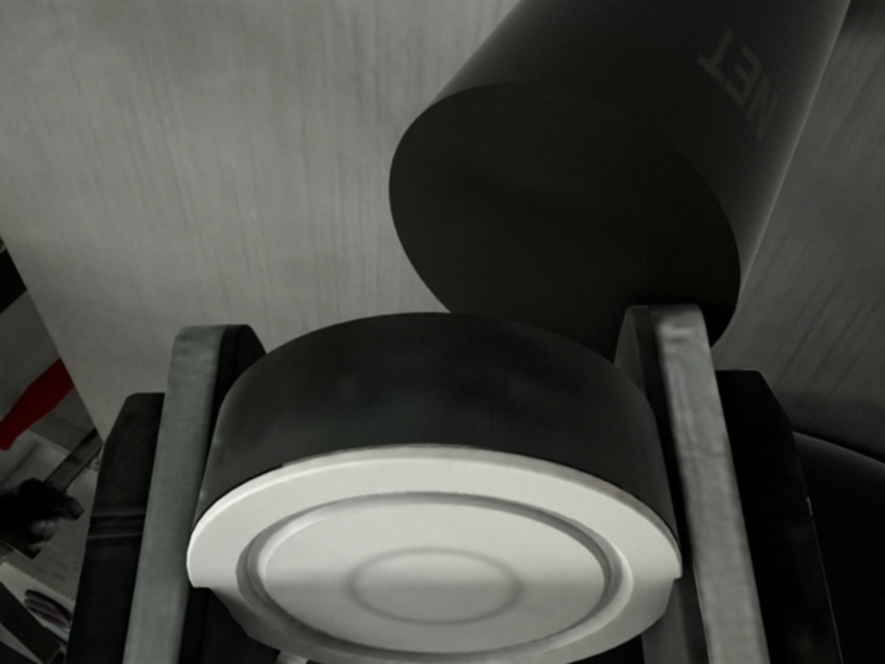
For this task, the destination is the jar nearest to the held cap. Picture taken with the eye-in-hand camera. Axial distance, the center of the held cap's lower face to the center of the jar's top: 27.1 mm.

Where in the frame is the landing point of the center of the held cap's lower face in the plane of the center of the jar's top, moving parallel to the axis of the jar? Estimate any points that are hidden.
[545, 272]
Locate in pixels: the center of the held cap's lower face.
[437, 459]
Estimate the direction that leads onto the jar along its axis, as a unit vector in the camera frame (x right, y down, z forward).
[0.44, -0.69, 0.58]
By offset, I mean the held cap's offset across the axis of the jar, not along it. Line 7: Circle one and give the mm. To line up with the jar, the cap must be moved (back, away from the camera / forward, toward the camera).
Forward, toward the camera, 3.1 mm
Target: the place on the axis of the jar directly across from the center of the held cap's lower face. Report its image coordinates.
[438, 441]
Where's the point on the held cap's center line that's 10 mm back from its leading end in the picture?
[434, 559]
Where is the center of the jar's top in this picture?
[549, 252]
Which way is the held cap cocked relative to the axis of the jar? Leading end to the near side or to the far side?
Far side
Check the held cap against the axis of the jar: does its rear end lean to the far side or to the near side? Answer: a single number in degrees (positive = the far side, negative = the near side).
-9
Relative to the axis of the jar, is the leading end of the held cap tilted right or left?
Left
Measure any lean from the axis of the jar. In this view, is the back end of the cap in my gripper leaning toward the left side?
No
